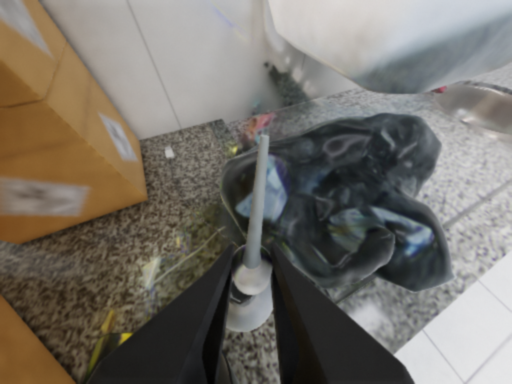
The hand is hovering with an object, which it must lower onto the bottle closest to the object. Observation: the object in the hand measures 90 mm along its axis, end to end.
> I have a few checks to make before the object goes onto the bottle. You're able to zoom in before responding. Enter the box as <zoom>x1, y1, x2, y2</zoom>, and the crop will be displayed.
<zoom>200, 210, 310, 320</zoom>
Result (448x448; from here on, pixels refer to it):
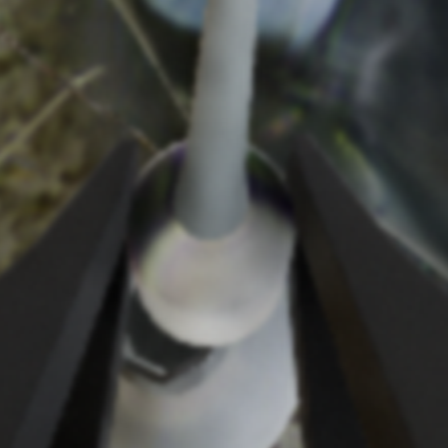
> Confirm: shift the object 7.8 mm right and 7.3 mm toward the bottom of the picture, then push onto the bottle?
No. That move goes the wrong way. Tilt the object's back end 11° toward the bottom of the picture, pivoting on its leading end. Shift the object 7.8 mm left and 7.3 mm toward the bottom of the picture. Then guide it straight on.
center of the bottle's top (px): [163, 312]
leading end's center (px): [210, 259]
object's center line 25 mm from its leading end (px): [211, 196]
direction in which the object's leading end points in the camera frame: [-0.02, 0.70, 0.72]
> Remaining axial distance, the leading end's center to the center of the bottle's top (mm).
Can't tell exactly from nearly end-on: about 0 to 10 mm. A side view would settle it.
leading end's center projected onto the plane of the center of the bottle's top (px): [210, 262]
